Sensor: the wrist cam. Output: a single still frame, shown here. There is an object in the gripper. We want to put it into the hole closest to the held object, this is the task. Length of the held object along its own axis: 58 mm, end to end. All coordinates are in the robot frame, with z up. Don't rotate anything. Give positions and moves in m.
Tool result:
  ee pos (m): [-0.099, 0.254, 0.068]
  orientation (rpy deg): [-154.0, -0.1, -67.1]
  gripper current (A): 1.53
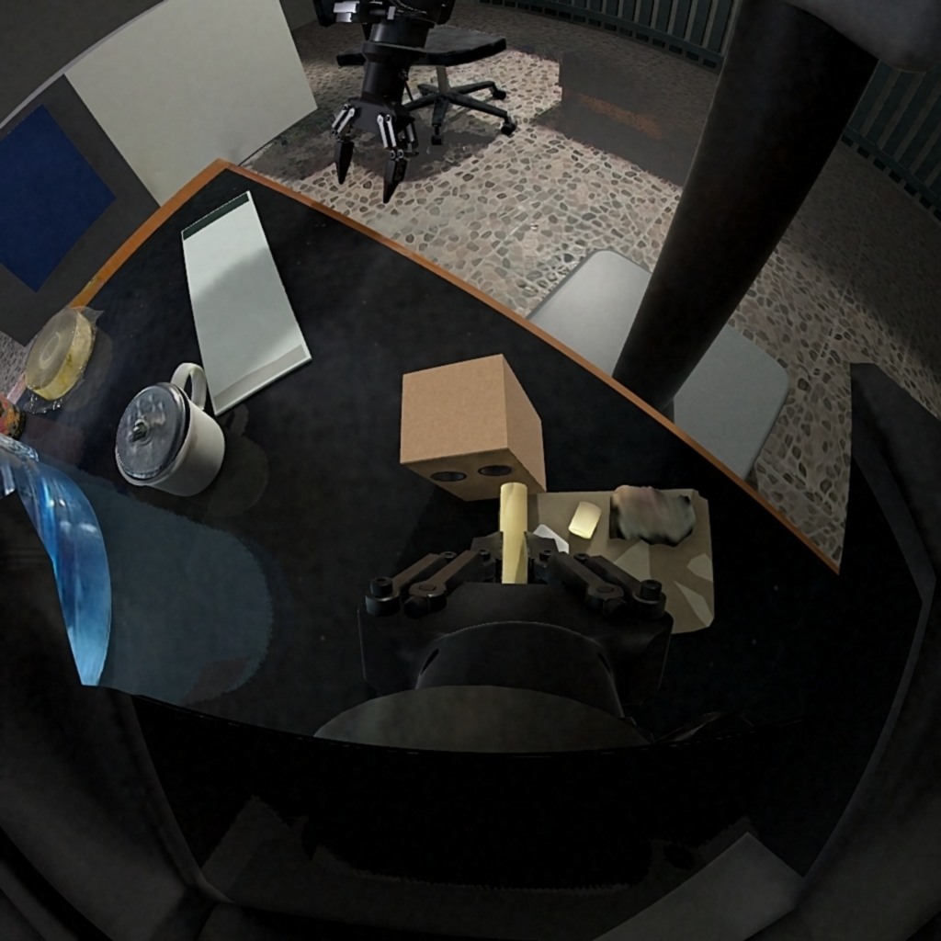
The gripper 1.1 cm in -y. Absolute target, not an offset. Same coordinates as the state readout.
[-0.099, 0.243, 0.068]

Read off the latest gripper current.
1.53 A
